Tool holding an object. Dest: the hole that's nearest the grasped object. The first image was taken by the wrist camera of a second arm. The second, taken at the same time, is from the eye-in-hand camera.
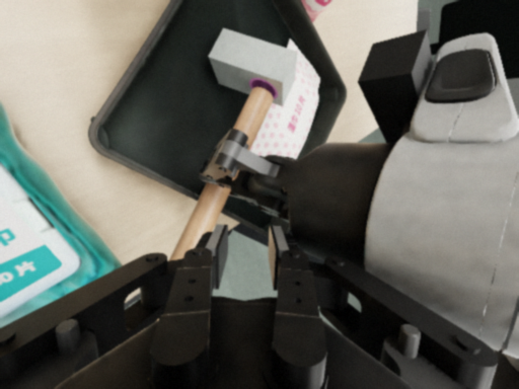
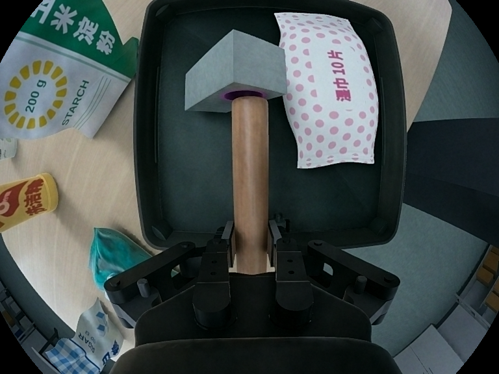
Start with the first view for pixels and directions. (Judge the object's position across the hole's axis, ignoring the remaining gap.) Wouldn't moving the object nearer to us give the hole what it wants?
Yes

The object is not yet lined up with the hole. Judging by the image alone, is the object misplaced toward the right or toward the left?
Toward the right

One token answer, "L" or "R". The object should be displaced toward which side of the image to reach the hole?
L

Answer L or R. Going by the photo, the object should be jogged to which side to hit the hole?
L
